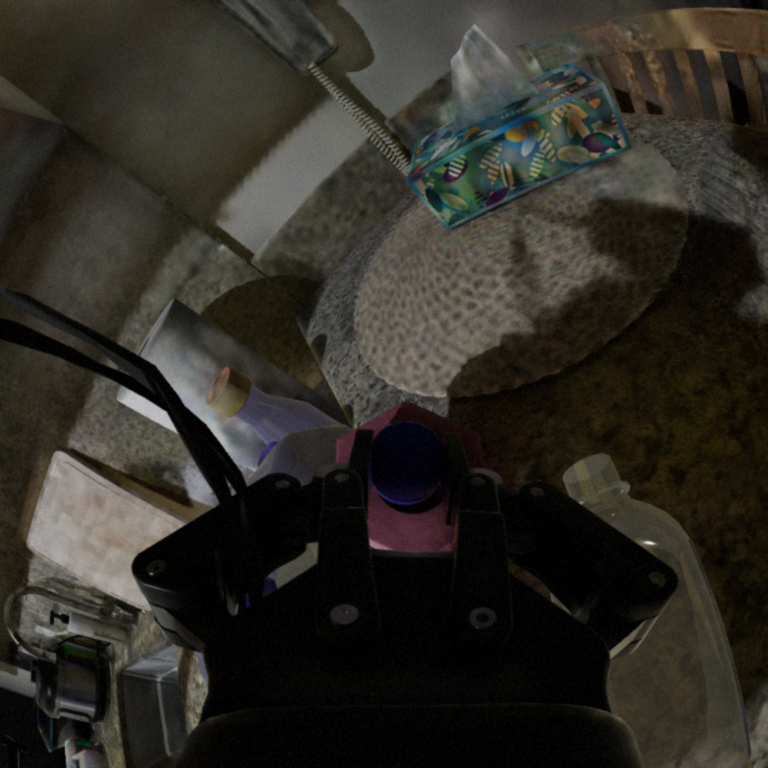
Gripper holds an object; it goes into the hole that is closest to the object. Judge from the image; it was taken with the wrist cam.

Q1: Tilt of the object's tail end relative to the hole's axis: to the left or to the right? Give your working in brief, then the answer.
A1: Leading end at (405, 472)
20 mm back along its center line: (407, 449)
If it were straight, that would be at (408, 455)
The difference has a component of 2.1 px to the left
At about 2.58 px/mm, that's 2.1 / 2.58 = 0.8 mm
Its tail end leans asin(0.8 / 20) = 2° that way, so its leading end points to the right
Answer: Left
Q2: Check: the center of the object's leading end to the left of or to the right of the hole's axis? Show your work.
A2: Leading end at (405, 472), hole at (412, 476)
Gap along the axis ≈ 4.7 mm
Pushed straight in, it lands at (404, 475)
Its miss has a component of 8.1 px to the left
Scale that way ≈ 2.24 px/mm
Offset = 8.1 / 2.24 = 3.6 mm
Answer: Left
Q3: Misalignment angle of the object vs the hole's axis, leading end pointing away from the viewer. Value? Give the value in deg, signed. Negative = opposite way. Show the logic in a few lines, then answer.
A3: If it were straight, the object would be seen about 19° from end-on
It's seen about 26° from end-on
Its tail end leans 26 - 19 = 7° away from the viewer, so its leading end points toward the viewer
Answer: -7
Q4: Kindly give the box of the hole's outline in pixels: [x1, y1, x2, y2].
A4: [374, 440, 450, 513]
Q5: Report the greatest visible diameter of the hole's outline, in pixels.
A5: 77 px
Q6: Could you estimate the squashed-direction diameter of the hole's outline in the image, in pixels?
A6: 73 px
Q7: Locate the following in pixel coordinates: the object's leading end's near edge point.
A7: (397, 504)
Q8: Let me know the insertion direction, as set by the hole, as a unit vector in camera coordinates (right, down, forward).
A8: [-0.01, 0.53, 0.85]
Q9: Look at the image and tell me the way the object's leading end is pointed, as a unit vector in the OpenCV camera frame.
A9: [0.00, 0.64, 0.77]
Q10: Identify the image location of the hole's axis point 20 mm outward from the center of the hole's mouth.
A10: (416, 460)
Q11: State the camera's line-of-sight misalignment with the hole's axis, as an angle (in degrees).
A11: 19 degrees
